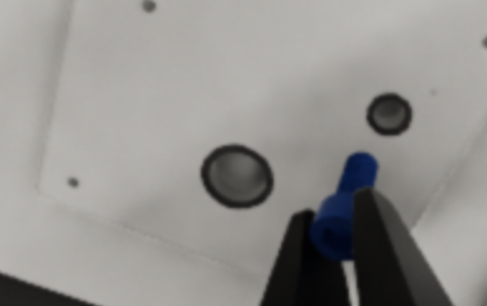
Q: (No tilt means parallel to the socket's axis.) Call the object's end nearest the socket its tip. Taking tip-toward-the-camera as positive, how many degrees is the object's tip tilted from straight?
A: 6 degrees
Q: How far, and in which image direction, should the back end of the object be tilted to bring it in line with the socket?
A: 10° to the right
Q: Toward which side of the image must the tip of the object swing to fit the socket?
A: Left
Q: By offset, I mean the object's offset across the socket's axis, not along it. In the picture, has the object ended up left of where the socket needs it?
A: Yes
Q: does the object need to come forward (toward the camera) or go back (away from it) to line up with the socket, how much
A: forward, 6 mm
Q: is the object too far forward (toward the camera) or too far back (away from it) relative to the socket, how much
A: too far back, 6 mm
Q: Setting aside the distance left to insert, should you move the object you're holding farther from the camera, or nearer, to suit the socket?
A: Nearer
